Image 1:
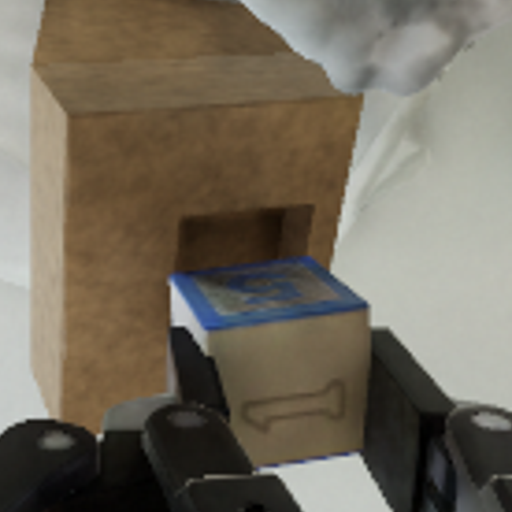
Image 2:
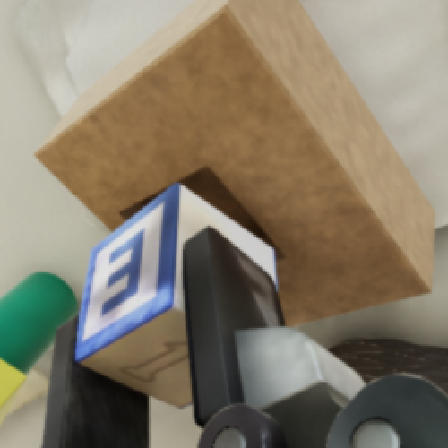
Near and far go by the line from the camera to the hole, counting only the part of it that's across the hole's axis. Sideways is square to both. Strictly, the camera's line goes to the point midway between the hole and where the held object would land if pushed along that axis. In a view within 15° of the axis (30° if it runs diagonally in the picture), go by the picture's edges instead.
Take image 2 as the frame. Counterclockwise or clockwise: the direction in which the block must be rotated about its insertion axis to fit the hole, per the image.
clockwise
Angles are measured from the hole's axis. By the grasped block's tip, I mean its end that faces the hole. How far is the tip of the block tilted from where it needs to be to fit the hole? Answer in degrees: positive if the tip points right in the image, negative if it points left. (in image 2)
-16.0°
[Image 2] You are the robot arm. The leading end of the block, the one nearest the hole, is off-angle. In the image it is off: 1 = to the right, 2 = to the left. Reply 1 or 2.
2
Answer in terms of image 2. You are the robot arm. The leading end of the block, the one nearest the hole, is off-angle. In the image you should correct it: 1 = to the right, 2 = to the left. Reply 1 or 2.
1
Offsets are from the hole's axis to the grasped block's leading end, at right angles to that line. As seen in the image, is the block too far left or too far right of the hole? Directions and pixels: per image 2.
Too far left
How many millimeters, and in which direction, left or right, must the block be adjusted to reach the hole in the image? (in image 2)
2.7 mm, right
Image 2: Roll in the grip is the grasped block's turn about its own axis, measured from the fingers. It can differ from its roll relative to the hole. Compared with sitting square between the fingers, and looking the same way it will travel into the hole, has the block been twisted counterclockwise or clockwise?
counterclockwise
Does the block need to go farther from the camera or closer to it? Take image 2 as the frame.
Farther from the camera, by 6.9 mm.
